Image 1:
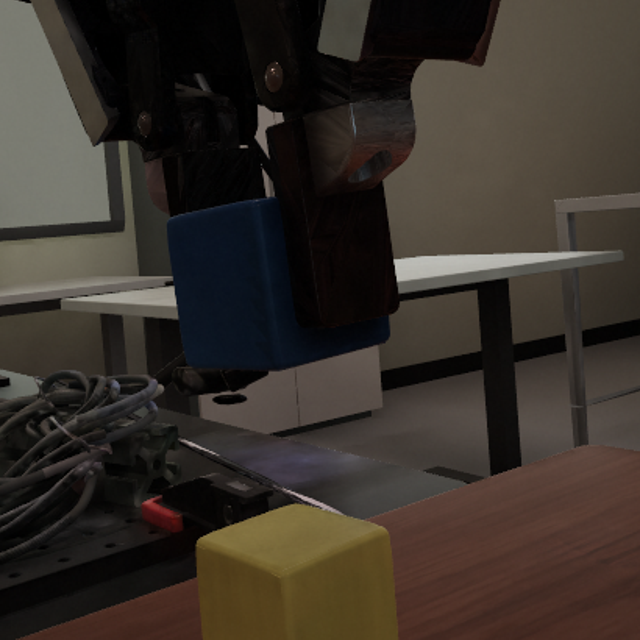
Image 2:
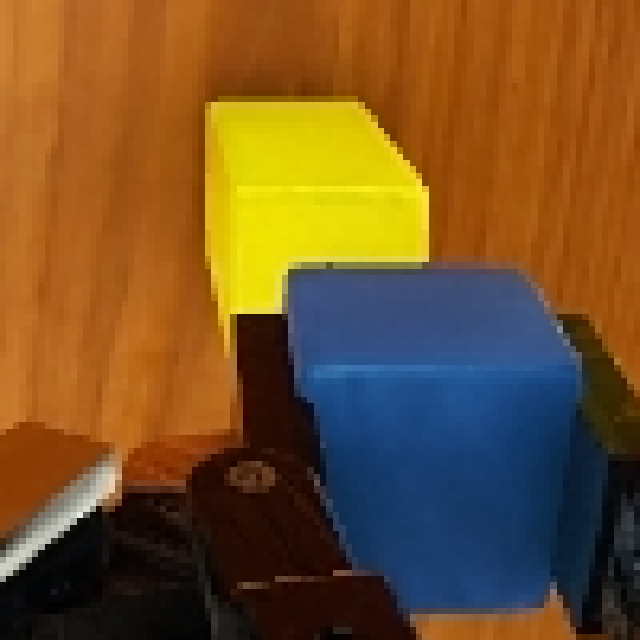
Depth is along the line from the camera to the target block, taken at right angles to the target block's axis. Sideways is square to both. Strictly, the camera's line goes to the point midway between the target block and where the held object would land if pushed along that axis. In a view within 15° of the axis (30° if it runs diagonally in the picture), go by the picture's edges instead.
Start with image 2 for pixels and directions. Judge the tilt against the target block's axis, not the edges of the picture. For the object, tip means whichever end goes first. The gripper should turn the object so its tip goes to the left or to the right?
So the tip goes to the left.
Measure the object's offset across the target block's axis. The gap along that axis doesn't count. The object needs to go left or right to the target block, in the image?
Left
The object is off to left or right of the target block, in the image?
Right
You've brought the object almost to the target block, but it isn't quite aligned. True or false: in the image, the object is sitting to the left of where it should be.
False
